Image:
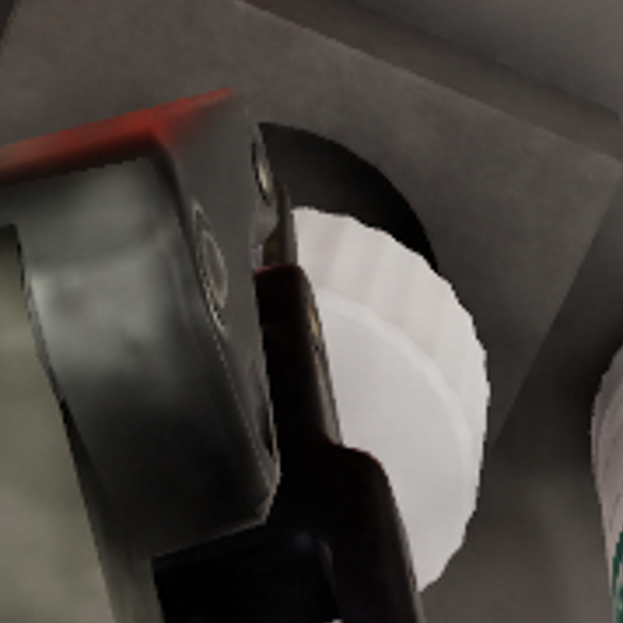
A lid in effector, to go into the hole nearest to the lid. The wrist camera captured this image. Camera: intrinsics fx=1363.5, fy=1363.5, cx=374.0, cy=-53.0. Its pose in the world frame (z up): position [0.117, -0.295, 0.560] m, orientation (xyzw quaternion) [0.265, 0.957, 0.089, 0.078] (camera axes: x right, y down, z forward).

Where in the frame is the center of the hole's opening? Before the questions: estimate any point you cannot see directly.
x=259, y=295
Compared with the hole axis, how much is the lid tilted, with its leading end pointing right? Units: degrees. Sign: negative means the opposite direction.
0
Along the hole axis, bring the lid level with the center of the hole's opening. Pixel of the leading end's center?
x=311, y=336
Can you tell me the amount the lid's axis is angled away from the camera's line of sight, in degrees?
34
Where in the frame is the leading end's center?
x=298, y=380
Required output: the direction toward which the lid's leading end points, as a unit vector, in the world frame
[-0.04, -0.03, -1.00]
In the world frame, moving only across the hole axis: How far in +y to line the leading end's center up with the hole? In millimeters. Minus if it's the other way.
-9.1
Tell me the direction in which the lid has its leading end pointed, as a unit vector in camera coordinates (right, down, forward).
[0.12, -0.26, 0.96]
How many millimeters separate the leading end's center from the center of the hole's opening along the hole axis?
12.0 mm
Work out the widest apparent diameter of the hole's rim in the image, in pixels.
366
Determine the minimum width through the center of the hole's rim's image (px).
330
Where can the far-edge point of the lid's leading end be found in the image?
x=244, y=530
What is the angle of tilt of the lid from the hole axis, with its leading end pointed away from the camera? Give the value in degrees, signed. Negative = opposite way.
-3
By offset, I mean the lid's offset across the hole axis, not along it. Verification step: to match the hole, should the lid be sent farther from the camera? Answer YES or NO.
NO
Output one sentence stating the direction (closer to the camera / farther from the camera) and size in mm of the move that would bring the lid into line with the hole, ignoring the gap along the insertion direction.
Move it 3.3 mm closer to the camera.
